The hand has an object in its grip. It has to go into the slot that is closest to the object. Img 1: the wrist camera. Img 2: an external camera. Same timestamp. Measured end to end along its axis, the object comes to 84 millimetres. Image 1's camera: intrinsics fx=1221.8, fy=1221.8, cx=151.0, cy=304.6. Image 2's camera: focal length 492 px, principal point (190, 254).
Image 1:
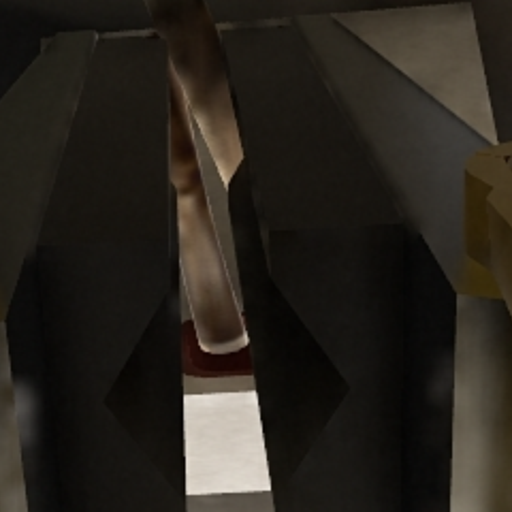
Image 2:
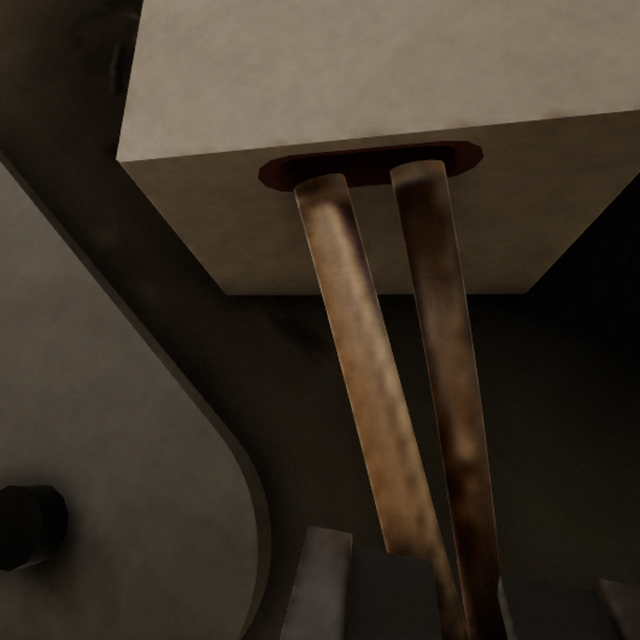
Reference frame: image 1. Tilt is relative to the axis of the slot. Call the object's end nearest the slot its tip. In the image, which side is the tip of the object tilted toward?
Right
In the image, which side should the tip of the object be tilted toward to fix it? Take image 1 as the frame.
Left
